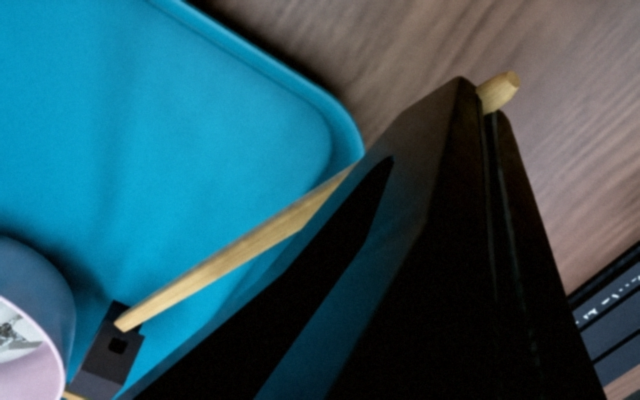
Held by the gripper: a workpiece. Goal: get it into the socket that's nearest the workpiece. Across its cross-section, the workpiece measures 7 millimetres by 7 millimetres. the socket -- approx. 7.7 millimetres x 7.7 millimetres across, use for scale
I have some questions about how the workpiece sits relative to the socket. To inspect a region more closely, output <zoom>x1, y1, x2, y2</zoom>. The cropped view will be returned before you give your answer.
<zoom>60, 280, 160, 380</zoom>
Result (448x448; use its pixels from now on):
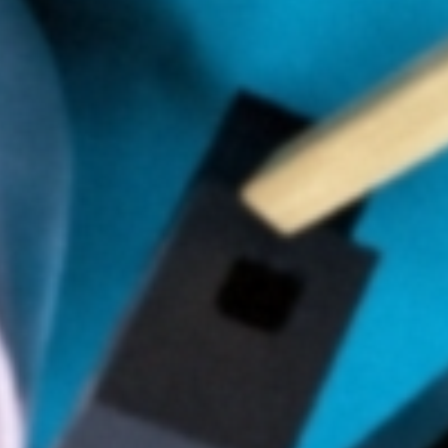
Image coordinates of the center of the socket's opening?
[261, 290]
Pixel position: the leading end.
[284, 191]
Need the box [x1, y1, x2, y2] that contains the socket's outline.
[211, 244, 310, 337]
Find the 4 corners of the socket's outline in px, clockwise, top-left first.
[243, 244], [310, 271], [280, 337], [211, 309]
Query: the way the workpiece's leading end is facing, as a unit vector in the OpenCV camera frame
[-0.50, 0.31, 0.81]
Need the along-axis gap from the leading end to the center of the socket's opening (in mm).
6 mm
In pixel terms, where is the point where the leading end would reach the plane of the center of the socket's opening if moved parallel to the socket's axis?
[270, 211]
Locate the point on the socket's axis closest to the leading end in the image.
[275, 271]
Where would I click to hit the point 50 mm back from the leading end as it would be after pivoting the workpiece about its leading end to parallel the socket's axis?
[413, 10]
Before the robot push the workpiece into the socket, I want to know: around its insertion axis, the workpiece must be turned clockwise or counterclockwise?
Counterclockwise
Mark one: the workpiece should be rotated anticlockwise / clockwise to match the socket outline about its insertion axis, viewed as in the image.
anticlockwise
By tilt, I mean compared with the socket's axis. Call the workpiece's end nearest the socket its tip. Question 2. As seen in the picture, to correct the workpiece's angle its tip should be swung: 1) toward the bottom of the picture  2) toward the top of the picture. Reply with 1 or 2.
1
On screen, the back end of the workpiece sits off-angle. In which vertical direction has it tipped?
Down
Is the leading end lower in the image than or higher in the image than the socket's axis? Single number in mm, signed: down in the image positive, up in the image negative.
-9
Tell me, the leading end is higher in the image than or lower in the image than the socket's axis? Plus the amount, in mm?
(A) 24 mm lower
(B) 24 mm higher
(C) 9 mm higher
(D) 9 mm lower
C
